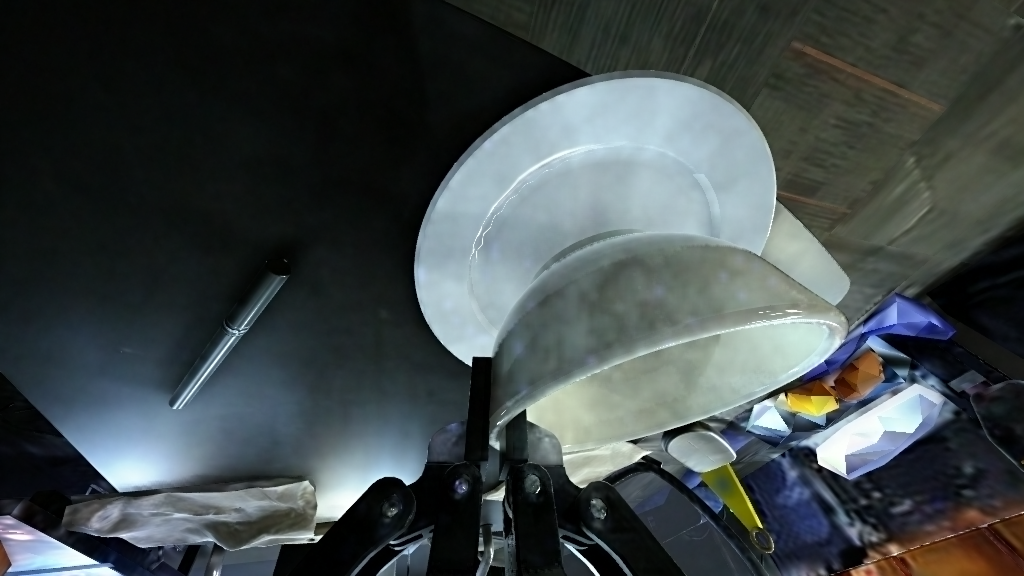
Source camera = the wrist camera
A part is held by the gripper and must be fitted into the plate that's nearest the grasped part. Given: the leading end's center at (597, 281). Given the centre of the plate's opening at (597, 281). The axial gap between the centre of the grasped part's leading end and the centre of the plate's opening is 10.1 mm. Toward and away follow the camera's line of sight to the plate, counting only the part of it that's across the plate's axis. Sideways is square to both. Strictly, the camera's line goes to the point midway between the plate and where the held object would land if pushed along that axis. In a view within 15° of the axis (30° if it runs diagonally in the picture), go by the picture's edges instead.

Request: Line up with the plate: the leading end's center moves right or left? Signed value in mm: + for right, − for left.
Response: 0.0
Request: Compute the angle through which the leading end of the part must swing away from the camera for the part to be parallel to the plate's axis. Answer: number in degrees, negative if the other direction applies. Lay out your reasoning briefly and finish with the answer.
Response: If it were straight, the part would be seen about 45° from end-on
It's seen about 58° from end-on
Its back end leans 58 - 45 = 13° away from the camera, so its leading end points towards the camera
=> 13
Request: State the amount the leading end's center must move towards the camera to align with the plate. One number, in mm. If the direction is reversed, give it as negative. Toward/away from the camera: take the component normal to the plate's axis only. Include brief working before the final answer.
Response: Leading end at (597, 281), plate at (597, 281)
Gap along the axis ≈ 10.1 mm
Pushed straight in, it lands at (591, 269)
Its miss has a component of 13.2 px towards the camera
Scale that way ≈ 1.38 px/mm
Offset = 13.2 / 1.38 = 9.6 mm
=> -9.6
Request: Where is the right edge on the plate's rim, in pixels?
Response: (768, 190)
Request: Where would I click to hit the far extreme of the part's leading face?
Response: (615, 310)
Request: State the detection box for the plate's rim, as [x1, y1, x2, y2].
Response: [426, 91, 765, 382]
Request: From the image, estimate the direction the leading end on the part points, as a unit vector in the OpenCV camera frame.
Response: [-0.19, -0.79, 0.58]
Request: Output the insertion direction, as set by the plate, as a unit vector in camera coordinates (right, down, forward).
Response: [-0.15, -0.63, 0.76]
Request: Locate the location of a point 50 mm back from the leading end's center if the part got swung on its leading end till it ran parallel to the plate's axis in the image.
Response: (642, 361)
